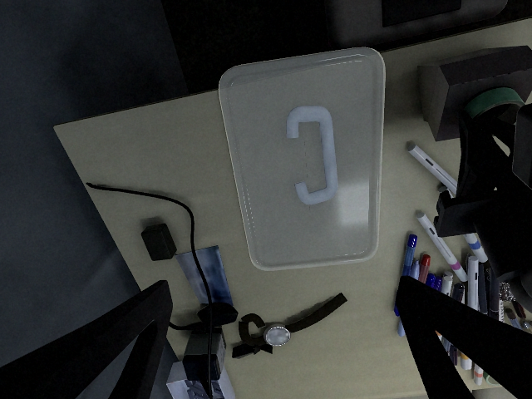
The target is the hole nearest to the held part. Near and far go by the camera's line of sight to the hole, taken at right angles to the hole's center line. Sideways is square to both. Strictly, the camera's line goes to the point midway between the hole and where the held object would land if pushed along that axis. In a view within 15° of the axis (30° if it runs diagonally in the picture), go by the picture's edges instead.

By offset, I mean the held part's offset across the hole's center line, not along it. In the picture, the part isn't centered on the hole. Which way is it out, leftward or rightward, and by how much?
Rightward, 1.4 mm
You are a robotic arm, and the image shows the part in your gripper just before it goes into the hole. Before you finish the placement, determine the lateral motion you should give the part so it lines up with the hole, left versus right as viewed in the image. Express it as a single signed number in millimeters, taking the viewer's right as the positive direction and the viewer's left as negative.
-1.4 mm
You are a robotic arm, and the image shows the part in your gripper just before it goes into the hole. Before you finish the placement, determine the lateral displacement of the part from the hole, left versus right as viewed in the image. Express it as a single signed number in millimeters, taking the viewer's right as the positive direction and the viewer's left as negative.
+1.4 mm
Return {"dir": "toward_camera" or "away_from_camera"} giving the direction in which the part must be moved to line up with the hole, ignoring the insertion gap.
{"dir": "away_from_camera"}
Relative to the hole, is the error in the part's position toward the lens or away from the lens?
Toward the lens
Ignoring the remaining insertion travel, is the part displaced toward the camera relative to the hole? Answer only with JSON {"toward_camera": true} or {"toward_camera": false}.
{"toward_camera": true}
